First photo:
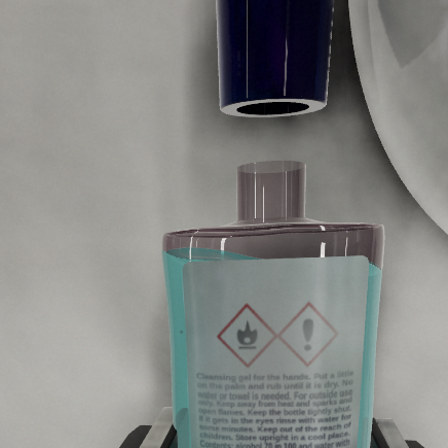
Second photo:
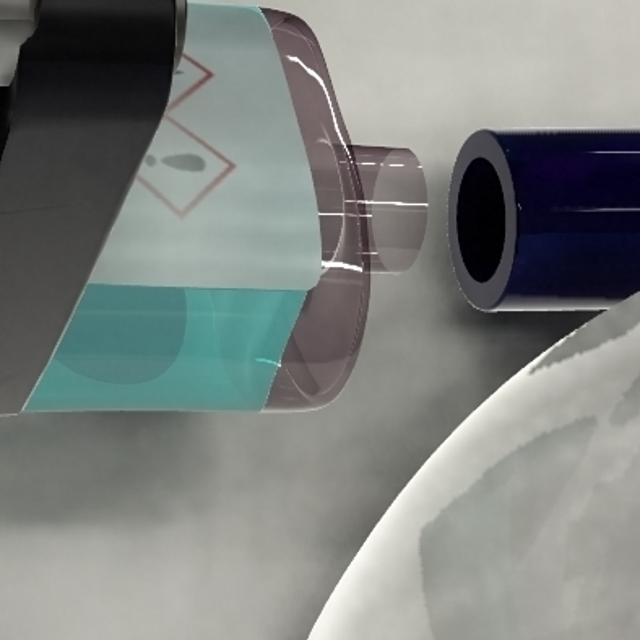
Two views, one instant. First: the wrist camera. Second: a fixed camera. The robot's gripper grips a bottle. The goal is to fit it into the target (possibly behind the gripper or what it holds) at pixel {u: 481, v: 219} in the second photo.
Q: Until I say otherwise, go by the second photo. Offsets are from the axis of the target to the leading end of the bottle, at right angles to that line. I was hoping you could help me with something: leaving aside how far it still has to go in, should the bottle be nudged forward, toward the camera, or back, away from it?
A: back

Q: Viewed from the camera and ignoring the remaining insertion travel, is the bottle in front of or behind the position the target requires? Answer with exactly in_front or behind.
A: in_front

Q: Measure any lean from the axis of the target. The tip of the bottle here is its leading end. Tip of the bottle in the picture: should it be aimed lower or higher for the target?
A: higher

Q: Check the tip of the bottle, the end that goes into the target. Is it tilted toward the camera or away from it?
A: Away from it

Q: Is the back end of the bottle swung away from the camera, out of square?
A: No

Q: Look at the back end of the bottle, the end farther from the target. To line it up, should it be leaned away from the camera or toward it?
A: Away

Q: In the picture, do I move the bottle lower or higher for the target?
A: Move it lower in the picture.

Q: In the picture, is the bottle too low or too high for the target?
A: It's too high in the picture.
